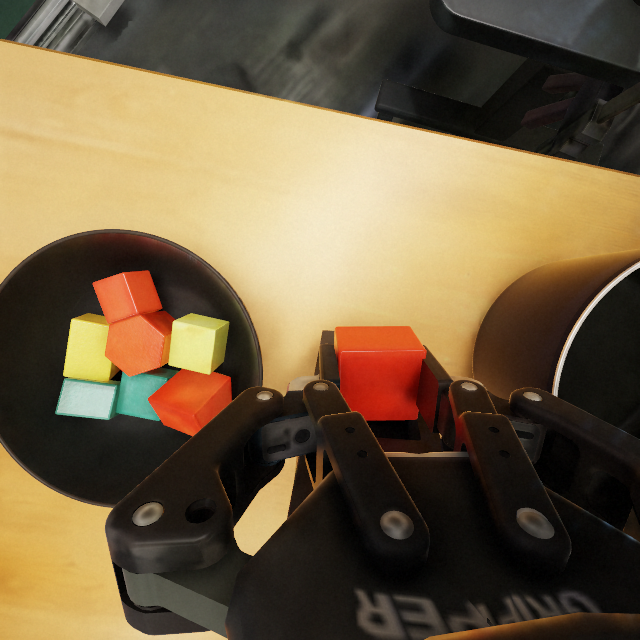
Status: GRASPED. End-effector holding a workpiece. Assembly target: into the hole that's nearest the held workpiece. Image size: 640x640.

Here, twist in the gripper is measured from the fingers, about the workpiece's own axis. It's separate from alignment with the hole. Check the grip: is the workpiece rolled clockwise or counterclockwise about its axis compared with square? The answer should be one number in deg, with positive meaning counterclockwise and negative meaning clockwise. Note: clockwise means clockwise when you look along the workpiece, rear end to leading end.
1

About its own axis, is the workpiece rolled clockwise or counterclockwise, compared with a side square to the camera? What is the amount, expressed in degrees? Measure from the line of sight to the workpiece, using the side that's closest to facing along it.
counterclockwise, 12°

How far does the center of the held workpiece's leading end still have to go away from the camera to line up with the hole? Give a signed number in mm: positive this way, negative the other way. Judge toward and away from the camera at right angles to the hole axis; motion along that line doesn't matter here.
-0.8

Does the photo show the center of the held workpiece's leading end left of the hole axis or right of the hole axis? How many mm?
left, 0.2 mm

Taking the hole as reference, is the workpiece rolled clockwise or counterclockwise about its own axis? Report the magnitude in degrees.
counterclockwise, 7°

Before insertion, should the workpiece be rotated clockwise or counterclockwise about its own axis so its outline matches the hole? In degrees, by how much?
clockwise, 7°

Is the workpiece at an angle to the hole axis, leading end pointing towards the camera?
yes

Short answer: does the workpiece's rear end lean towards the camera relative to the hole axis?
no

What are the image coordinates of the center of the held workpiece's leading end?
[372, 404]

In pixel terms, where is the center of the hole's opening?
[372, 413]

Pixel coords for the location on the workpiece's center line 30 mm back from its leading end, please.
[376, 347]

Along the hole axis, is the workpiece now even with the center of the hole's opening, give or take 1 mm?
no

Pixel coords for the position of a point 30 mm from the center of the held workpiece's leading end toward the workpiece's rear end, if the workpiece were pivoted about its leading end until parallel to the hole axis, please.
[377, 350]

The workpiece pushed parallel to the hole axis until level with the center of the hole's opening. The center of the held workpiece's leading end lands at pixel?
[371, 412]
